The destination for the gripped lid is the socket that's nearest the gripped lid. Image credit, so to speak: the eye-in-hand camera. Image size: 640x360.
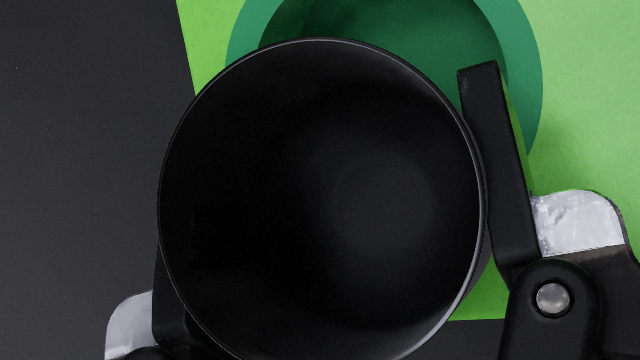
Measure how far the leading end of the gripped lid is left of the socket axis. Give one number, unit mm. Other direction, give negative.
-3.7
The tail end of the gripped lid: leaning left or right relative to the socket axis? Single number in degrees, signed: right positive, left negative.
-2.7
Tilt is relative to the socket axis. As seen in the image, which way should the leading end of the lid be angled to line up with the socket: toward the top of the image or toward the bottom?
top
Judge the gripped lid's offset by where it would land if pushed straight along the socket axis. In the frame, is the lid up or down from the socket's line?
It's down from the line in the frame.
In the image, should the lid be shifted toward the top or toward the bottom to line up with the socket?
Toward the top
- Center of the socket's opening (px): (374, 93)
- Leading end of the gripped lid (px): (385, 206)
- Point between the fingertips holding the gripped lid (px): (334, 122)
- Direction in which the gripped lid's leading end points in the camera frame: [0.30, 0.03, 0.95]
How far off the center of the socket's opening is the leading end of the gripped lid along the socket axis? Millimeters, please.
Can't tell exactly when looking along the axis: about 0 to 9 mm. A side view would settle it.
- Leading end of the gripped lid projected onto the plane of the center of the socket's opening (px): (388, 201)
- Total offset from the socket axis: 24.5 mm
